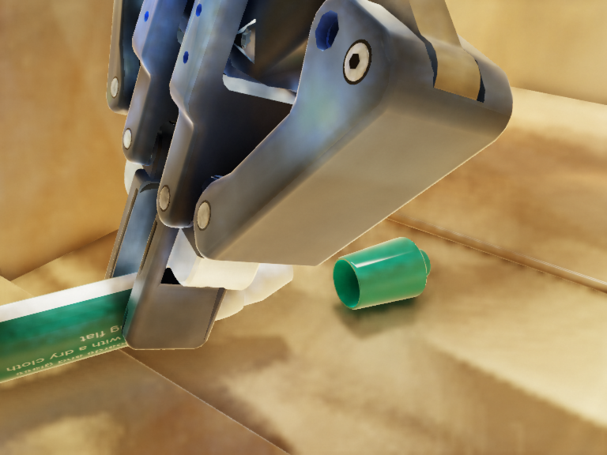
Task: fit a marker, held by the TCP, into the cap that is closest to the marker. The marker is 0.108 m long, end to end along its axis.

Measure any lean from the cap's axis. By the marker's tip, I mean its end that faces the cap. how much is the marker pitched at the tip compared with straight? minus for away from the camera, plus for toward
+2.4°

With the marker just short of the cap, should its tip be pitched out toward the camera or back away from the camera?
Back away from the camera

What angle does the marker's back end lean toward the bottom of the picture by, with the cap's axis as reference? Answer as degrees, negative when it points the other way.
0.9

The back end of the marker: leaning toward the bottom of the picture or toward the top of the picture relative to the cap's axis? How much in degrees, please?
0.9° down

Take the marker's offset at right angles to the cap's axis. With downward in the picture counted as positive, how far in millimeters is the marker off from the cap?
-9 mm
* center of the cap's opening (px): [346, 283]
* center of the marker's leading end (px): [287, 267]
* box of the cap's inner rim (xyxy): [333, 259, 359, 307]
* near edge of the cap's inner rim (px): [358, 280]
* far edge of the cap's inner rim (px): [335, 285]
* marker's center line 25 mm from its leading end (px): [204, 289]
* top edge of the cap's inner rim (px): [339, 259]
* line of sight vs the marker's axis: 68.4°
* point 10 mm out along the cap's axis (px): [317, 291]
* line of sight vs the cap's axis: 61.5°
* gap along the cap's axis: 18 mm
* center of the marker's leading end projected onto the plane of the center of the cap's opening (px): [341, 253]
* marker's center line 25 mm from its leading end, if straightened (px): [204, 287]
